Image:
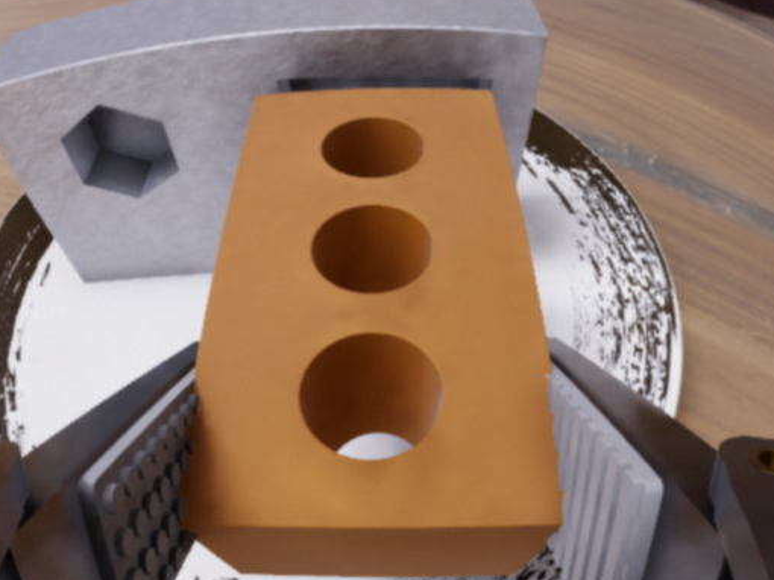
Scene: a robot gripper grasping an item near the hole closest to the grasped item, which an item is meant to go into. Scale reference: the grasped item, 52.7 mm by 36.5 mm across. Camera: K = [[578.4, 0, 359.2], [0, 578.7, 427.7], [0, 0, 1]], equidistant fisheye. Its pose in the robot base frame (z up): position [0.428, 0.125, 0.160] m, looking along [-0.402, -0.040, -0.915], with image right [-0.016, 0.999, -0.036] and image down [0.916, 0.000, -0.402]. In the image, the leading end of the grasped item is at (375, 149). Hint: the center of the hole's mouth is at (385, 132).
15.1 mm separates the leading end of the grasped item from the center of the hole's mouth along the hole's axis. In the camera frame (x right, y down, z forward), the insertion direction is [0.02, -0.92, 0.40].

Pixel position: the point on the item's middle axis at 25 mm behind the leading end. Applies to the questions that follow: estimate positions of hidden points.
(376, 219)
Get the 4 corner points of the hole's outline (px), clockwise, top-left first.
(276, 79), (493, 78), (477, 184), (294, 185)
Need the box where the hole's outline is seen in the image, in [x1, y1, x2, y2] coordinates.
[276, 78, 493, 185]
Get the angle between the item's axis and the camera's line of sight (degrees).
38
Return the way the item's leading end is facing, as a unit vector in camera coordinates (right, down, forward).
[0.02, -0.91, 0.42]
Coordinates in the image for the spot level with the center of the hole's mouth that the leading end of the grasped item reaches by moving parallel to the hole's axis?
(375, 114)
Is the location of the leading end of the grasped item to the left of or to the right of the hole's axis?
left
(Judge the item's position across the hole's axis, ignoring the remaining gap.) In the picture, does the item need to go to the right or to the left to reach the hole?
It needs to go to the right.
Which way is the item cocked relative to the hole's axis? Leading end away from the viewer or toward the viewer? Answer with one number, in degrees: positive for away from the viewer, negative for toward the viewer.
+1
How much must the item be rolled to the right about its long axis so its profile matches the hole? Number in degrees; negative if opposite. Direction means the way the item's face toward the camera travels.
+1
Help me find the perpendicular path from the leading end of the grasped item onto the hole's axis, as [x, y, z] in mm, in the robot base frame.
[0.0, 2.5, -6.2]
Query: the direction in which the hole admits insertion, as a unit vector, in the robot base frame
[-1.00, 0.00, 0.00]
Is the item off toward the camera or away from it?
toward
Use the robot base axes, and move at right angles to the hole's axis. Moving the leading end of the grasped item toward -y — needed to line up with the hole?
no
